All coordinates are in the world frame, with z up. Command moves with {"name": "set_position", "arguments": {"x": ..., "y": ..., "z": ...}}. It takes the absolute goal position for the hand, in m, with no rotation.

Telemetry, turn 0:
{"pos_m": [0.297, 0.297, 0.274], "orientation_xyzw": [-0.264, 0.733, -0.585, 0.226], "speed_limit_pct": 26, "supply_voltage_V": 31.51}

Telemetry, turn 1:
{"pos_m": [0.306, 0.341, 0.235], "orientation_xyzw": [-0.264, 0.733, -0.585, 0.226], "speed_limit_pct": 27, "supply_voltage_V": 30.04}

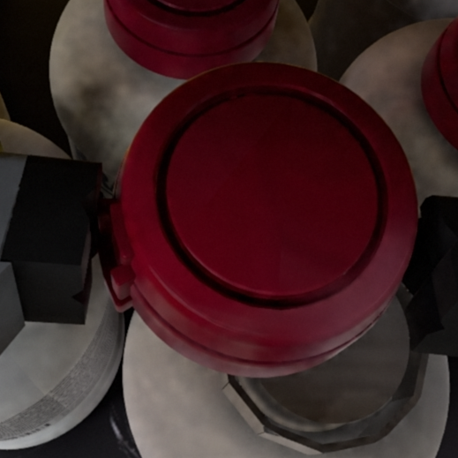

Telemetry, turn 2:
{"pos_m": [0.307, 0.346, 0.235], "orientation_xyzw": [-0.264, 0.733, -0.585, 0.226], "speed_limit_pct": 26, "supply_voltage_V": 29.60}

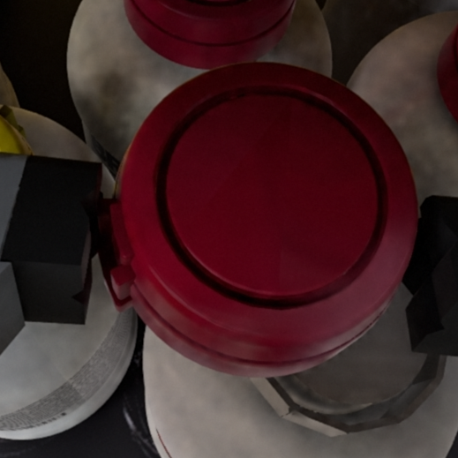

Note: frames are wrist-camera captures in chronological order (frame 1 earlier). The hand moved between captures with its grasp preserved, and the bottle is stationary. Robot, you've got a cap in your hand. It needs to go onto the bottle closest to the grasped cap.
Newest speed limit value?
26%
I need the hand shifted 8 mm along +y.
{"name": "set_position", "arguments": {"x": 0.307, "y": 0.354, "z": 0.235}}
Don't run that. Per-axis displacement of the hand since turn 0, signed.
[0.010, 0.049, -0.039]
